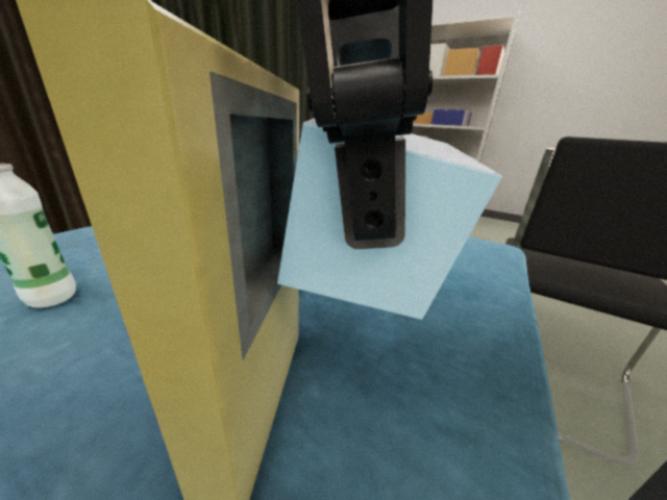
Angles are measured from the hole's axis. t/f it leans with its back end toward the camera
false
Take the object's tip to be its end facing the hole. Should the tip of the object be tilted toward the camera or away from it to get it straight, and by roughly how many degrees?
Away from the camera, 4°
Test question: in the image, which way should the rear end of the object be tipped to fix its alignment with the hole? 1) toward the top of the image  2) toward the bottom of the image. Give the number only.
1
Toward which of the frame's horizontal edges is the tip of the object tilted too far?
Toward the top edge
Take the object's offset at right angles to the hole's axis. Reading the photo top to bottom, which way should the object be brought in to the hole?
Toward the bottom
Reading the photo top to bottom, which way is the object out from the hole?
Toward the top
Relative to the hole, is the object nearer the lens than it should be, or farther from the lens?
Farther
